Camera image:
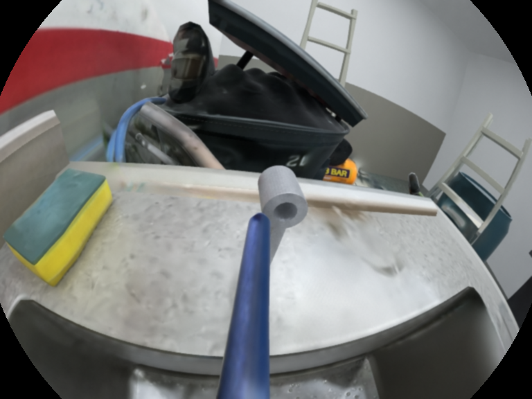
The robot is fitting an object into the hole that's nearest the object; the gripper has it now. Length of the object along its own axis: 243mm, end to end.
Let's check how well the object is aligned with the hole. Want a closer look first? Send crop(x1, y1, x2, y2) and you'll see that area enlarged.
crop(210, 180, 330, 300)
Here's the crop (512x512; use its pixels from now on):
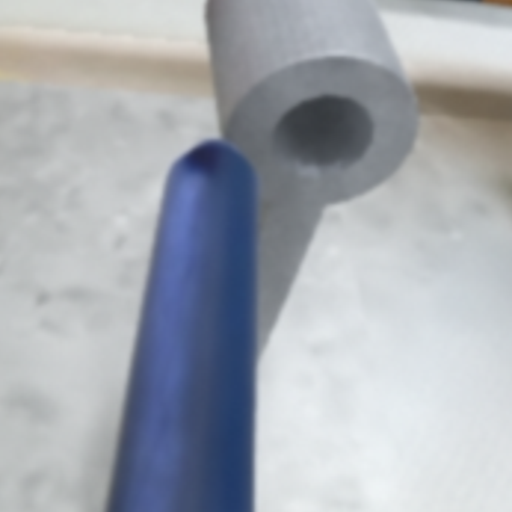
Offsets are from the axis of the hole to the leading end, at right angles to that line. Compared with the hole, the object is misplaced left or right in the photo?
Left
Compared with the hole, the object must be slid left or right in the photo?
Right
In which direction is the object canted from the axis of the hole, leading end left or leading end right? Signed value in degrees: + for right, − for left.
8
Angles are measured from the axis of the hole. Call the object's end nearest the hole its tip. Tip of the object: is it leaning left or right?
Right.
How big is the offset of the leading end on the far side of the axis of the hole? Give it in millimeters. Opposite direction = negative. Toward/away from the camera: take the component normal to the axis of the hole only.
-4
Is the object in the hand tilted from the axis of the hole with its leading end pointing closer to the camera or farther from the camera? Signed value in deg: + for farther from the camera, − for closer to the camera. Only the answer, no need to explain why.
4
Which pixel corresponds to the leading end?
[215, 156]
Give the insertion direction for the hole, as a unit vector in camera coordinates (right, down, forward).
[-0.11, -0.60, 0.79]
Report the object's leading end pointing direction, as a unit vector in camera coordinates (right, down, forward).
[0.04, -0.56, 0.83]
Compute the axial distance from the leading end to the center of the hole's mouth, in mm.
4 mm
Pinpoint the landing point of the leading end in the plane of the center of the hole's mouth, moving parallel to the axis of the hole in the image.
[212, 135]
